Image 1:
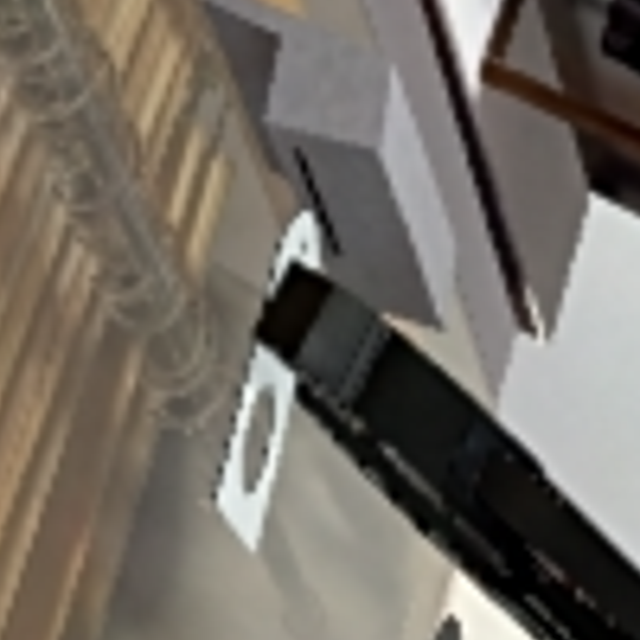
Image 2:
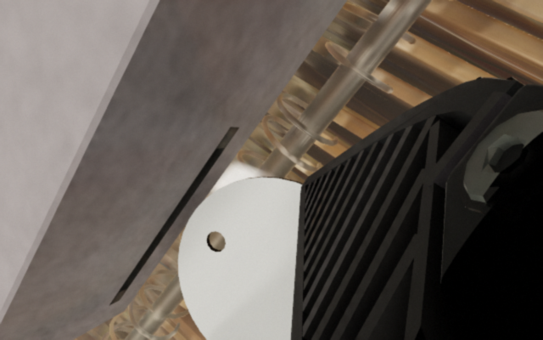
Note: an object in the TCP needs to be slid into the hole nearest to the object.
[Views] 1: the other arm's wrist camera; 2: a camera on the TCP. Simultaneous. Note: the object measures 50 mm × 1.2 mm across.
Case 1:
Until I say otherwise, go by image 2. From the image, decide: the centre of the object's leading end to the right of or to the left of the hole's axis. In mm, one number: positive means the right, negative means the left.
5.5

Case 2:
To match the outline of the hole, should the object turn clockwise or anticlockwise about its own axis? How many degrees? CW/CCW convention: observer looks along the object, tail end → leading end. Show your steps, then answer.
Across its leading end, its midline runs from [176, 244] to [204, 192]
Matched to the hole, that would run from [176, 244] to [203, 192]
So it's rolled about 2° clockwise
So: anticlockwise, 2°

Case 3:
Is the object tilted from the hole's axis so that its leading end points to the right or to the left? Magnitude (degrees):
left, 10°

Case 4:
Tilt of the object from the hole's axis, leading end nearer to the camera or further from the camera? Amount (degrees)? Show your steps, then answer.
Leading end at [189, 219]
20 mm back along its center line: [253, 269]
If it were straight, that would be at [243, 281]
The difference has a component of 0.1 px further from the camera
At about 0.51 px/mm, that's 0.1 / 0.51 = 0.2 mm
Its tail end leans asin(0.2 / 20) = 1° that way, so its leading end points nearer to the camera
So: nearer, 1°

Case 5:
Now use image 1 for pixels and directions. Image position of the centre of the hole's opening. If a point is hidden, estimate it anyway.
[318, 203]

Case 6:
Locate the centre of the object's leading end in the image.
[310, 215]

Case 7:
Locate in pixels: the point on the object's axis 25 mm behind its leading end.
[290, 297]

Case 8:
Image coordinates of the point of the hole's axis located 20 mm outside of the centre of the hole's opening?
[307, 266]

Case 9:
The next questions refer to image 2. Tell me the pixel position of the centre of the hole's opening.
[166, 227]

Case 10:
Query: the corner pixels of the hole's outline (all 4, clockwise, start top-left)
[216, 148], [224, 147], [127, 288], [118, 292]

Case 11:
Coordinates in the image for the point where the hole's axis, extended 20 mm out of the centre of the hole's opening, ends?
[218, 290]

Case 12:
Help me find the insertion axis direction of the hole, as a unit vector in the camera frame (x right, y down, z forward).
[-0.68, -0.68, 0.27]

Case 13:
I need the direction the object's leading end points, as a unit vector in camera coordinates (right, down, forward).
[-0.80, -0.56, 0.20]

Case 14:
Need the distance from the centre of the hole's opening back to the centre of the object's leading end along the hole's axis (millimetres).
2.4 mm

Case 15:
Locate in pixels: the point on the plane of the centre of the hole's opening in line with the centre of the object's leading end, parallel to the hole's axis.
[183, 212]

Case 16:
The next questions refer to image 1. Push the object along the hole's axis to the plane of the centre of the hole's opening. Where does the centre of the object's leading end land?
[312, 208]

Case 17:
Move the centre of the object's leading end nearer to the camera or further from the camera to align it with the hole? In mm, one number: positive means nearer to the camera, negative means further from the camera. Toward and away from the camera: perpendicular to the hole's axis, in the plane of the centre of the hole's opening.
5.3
